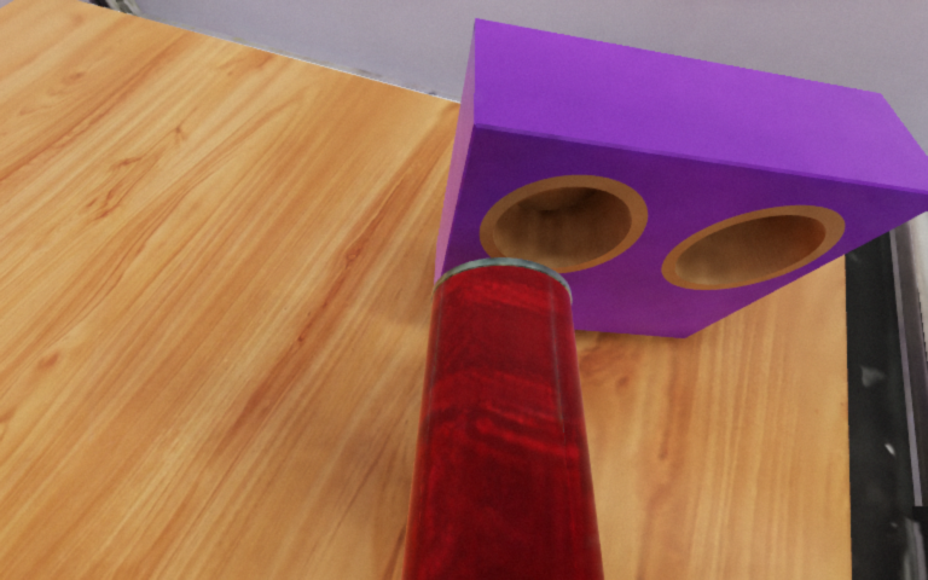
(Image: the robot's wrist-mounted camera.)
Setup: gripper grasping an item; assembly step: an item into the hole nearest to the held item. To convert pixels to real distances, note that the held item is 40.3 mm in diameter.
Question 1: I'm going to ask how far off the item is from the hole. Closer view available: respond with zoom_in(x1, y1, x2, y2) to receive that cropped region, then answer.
zoom_in(170, 20, 730, 580)
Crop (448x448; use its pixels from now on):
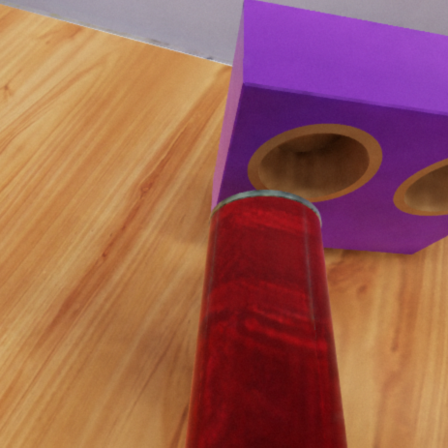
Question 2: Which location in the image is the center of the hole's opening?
(312, 170)
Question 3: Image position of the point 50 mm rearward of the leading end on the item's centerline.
(264, 375)
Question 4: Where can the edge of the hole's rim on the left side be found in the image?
(258, 175)
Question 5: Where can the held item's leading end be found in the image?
(264, 223)
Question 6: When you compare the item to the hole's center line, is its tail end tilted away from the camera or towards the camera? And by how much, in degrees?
towards, 6°
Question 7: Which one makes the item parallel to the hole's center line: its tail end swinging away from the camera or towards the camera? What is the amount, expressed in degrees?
away, 6°
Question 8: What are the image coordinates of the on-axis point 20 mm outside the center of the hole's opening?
(317, 216)
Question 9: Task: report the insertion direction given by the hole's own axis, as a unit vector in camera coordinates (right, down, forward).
[0.02, -0.89, 0.46]
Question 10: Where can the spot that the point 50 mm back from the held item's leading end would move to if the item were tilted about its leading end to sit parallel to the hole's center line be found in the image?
(268, 377)
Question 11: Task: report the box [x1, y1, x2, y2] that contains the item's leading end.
[209, 188, 320, 249]
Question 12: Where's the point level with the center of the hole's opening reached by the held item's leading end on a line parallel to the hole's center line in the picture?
(263, 175)
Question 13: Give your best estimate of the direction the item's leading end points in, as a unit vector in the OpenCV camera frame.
[0.05, -0.83, 0.56]
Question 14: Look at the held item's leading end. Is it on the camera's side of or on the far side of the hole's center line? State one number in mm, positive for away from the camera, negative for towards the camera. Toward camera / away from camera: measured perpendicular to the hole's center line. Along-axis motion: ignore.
0.4
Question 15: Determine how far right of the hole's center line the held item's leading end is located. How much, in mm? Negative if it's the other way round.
-19.0
